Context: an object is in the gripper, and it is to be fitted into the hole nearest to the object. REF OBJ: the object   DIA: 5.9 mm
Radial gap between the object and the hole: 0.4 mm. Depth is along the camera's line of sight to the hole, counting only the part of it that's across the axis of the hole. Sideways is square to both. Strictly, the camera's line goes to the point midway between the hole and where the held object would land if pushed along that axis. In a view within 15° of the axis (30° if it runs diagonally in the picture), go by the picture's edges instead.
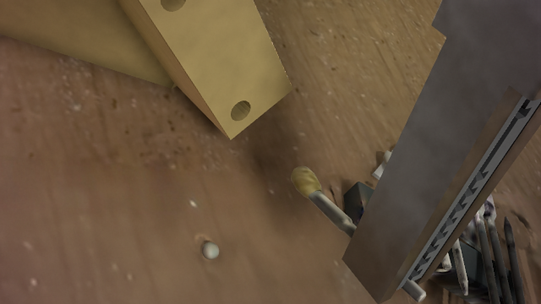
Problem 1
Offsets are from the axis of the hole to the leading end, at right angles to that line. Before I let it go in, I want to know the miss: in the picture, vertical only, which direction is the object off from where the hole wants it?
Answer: Down

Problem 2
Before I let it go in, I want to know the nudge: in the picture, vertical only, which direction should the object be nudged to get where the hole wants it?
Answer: Up

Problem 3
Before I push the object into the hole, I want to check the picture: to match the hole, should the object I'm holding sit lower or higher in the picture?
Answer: higher
